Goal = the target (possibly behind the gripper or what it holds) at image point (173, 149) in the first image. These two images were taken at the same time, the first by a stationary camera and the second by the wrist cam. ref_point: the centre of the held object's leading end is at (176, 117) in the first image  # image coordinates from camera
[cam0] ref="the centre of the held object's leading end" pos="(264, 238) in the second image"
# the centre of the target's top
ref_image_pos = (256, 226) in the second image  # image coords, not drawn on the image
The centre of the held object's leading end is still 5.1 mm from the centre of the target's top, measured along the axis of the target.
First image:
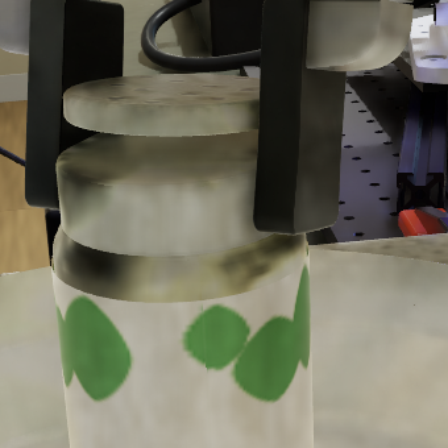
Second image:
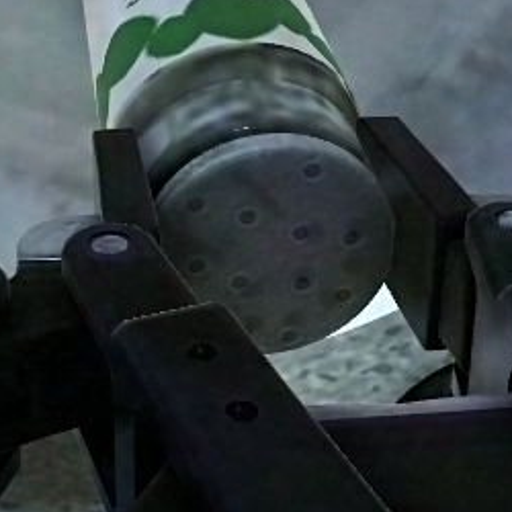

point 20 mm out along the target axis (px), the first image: (166, 33)
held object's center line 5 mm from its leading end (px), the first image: (176, 88)
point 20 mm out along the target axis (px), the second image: (285, 320)
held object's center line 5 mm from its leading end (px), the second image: (271, 258)
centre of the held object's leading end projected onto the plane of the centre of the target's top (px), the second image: (257, 216)
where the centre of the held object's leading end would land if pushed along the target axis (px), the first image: (178, 145)
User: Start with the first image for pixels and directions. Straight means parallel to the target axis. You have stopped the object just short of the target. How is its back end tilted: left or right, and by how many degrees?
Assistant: Right, 2.8°
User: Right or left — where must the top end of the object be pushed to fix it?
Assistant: It must be pushed to the left.
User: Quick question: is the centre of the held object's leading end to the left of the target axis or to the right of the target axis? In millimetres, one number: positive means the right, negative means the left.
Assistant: 0.9
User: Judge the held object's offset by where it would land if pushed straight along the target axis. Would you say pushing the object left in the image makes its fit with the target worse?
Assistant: No
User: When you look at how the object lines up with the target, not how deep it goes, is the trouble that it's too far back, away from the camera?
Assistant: Yes
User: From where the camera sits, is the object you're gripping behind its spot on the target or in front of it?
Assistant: Behind
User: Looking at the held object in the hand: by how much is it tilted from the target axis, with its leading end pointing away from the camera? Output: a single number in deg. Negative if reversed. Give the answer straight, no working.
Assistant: -5.7
